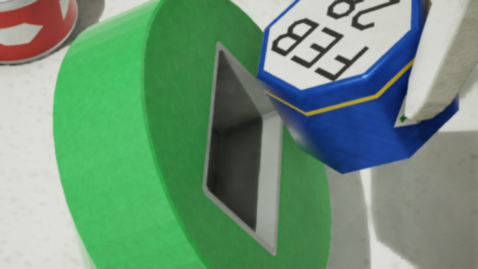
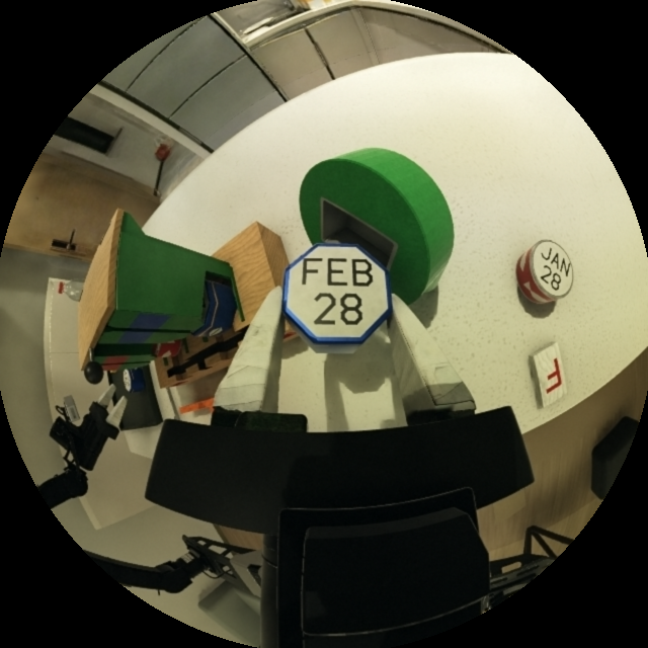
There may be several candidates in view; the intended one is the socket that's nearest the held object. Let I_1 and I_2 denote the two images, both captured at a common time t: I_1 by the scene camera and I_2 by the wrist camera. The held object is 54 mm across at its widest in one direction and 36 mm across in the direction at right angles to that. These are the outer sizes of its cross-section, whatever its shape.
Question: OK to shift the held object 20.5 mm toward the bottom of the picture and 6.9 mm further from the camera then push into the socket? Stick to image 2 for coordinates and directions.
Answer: No. That move goes the wrong way. Tilt the held object's tail end 3° toward the top of the picture and 6° nearer to the camera, pivoting on its leading end. Roll it 7° anticlockwise, as seen from its tail end. Move the held object 20.5 mm toward the top of the picture and 6.9 mm further from the camera. Then guide it straight in.
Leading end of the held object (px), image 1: (281, 90)
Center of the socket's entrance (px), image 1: (246, 147)
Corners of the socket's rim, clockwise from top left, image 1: (219, 47), (281, 111), (273, 248), (206, 188)
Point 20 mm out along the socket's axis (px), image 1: (300, 128)
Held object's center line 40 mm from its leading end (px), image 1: (398, 58)
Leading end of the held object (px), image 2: (367, 271)
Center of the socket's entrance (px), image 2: (353, 241)
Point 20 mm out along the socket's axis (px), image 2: (330, 256)
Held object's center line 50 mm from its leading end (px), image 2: (305, 329)
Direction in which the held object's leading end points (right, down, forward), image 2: [0.71, -0.68, 0.18]
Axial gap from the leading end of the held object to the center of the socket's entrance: 10.3 mm
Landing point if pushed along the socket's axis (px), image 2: (378, 263)
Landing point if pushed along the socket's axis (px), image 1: (255, 100)
